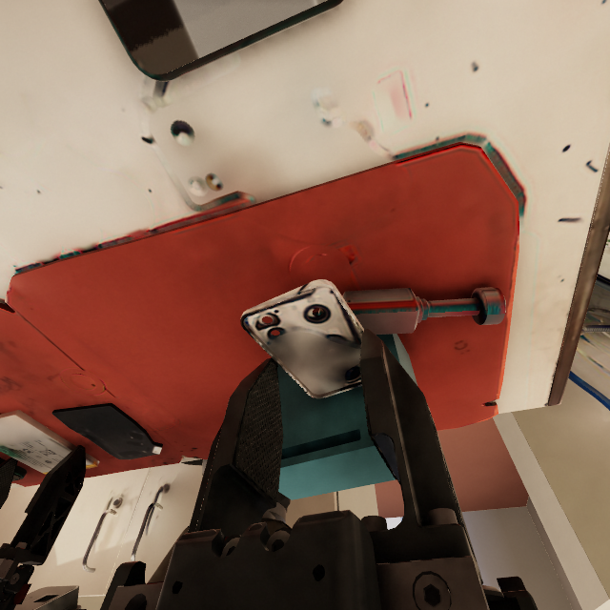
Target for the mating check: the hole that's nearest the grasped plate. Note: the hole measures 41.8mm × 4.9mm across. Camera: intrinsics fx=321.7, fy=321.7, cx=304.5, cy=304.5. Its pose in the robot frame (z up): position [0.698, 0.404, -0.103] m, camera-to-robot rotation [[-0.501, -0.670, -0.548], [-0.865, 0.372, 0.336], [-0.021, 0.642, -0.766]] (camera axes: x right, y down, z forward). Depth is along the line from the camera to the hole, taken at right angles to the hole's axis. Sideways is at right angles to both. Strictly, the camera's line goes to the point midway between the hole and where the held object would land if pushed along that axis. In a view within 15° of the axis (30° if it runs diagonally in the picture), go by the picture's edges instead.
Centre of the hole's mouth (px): (316, 445)
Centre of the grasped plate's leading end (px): (352, 387)
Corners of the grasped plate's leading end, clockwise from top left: (318, 395), (387, 372), (389, 377), (318, 400)
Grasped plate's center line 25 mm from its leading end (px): (327, 356)
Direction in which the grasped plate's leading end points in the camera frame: [0.49, 0.66, 0.57]
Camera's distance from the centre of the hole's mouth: 15.4 cm
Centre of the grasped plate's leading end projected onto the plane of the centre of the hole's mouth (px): (353, 388)
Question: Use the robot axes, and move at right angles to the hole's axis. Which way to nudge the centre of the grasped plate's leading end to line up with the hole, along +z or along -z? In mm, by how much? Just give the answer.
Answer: 23 mm +z
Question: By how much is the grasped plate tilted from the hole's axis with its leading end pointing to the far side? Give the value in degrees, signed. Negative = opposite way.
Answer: 1.5
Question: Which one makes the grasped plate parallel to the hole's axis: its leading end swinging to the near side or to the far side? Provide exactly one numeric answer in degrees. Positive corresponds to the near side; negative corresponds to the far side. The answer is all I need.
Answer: 1.5
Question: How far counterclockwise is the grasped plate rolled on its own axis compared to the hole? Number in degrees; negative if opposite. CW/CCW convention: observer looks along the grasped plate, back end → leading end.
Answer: 1.0
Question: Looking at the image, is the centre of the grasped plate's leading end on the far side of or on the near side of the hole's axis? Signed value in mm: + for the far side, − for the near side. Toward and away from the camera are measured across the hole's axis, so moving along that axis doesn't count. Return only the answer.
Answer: 7
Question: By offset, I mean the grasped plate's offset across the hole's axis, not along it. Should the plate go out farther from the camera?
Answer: No
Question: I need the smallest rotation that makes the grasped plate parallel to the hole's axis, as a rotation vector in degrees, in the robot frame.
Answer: [0, 2, 0]
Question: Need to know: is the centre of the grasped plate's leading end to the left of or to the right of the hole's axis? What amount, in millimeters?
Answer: 29 mm right
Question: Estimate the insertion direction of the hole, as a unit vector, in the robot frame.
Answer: [-1.00, 0.00, 0.00]
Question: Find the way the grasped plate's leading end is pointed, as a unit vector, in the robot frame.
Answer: [-1.00, 0.01, -0.03]
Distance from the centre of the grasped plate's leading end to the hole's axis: 30 mm
